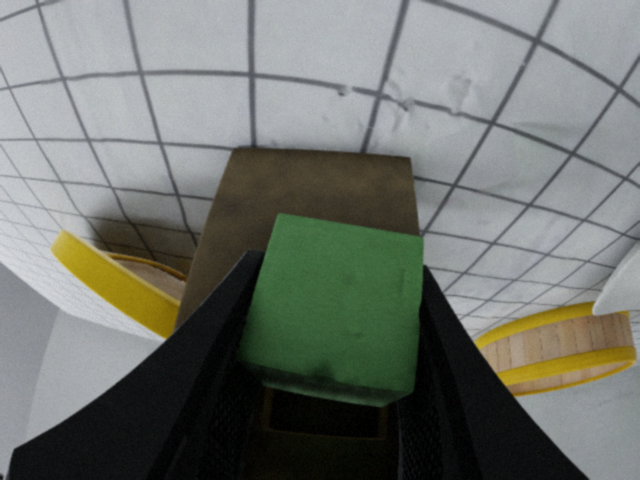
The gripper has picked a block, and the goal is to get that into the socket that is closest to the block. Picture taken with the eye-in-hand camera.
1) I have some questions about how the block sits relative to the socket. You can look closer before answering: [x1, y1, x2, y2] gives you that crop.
[140, 120, 500, 480]
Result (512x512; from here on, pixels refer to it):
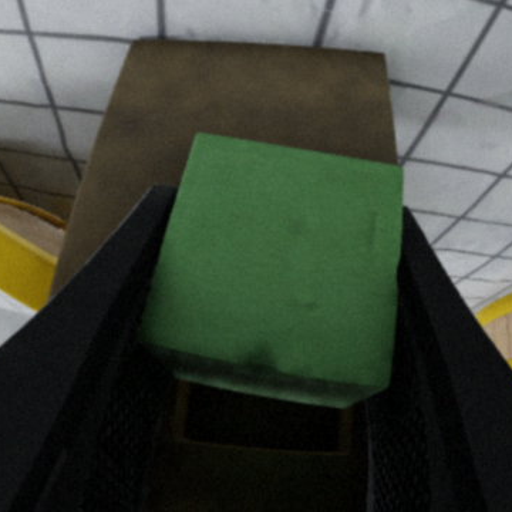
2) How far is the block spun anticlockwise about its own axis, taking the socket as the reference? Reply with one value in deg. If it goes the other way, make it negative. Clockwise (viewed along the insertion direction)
-6
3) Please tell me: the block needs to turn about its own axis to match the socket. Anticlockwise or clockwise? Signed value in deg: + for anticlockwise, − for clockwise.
+6
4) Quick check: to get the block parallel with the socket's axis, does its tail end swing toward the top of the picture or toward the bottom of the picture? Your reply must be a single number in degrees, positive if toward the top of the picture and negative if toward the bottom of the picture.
-1
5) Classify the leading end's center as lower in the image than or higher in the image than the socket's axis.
Higher
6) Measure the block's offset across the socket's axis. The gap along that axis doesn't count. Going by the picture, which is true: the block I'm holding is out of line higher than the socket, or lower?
higher
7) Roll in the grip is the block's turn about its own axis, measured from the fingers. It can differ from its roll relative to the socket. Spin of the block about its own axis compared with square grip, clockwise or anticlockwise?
Clockwise
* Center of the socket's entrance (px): [268, 362]
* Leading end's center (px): [275, 312]
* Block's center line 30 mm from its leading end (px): [284, 253]
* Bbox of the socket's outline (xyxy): [170, 271, 355, 455]
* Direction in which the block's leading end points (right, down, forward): [0.00, 0.56, 0.83]
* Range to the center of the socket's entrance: 9.3 cm
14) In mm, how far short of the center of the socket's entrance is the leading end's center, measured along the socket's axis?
Unclear when looking along the axis: about 0 to 7 mm. A look from the side would settle it.
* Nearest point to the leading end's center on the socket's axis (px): [268, 362]
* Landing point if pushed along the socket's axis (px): [275, 313]
